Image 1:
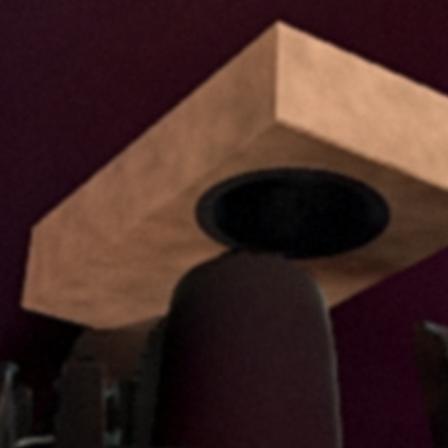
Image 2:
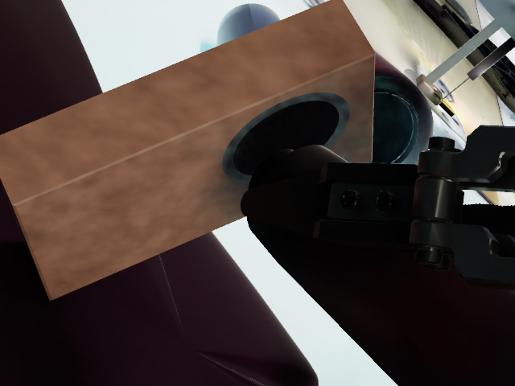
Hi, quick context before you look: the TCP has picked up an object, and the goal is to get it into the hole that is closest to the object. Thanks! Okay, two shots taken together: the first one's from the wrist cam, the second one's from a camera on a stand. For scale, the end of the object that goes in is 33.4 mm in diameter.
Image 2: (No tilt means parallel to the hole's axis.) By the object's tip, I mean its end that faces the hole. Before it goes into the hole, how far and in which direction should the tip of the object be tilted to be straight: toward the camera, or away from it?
7° toward the camera
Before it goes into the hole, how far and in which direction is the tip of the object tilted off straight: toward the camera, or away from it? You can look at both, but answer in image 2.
7° away from the camera
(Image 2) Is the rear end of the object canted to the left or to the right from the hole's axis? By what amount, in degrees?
16 deg right
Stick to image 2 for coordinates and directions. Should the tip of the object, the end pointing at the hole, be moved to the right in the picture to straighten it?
Yes
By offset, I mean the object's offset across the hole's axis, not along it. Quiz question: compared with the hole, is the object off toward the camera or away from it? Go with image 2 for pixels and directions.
Toward it
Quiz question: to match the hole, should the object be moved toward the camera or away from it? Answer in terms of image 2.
Away from it
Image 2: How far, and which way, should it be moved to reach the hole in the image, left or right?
8.6 mm right
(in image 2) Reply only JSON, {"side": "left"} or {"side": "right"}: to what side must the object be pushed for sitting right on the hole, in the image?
{"side": "right"}
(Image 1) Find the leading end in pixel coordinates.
(250, 275)
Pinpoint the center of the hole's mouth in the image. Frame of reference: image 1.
(291, 216)
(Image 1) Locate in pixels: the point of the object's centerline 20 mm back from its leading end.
(247, 350)
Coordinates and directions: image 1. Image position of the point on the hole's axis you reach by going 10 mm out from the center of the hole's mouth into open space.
(291, 259)
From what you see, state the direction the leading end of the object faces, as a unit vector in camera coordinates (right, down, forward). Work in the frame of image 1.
[0.04, -0.62, 0.79]
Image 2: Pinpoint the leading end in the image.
(272, 174)
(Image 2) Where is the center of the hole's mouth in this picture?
(286, 139)
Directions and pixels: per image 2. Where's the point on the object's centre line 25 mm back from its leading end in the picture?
(328, 224)
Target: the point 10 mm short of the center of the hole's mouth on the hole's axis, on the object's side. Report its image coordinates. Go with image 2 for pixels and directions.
(301, 165)
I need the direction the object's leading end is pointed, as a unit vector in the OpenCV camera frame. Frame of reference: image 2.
[-0.61, -0.56, 0.55]
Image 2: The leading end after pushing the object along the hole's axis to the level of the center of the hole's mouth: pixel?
(256, 145)
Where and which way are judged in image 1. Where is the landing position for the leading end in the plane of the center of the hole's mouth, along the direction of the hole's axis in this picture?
(251, 228)
